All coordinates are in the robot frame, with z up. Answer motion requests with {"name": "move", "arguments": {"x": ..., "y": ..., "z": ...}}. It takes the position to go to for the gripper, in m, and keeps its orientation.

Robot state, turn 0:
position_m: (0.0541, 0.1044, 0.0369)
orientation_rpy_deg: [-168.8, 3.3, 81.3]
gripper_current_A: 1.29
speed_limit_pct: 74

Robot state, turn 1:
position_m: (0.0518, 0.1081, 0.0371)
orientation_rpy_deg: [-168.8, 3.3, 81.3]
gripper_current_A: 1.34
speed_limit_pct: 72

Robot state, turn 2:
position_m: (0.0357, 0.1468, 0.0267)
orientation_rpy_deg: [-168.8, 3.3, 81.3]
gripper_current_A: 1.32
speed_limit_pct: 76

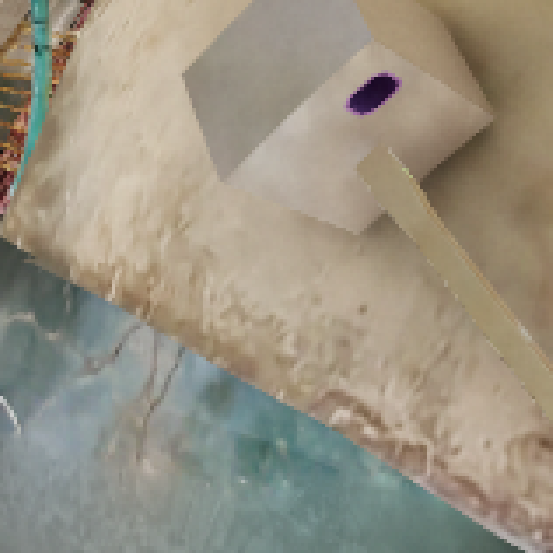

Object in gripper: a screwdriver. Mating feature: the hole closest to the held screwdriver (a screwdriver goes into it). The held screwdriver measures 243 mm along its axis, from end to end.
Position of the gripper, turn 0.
(0.0541, 0.1044, 0.0369)
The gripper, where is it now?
(0.0357, 0.1468, 0.0267)
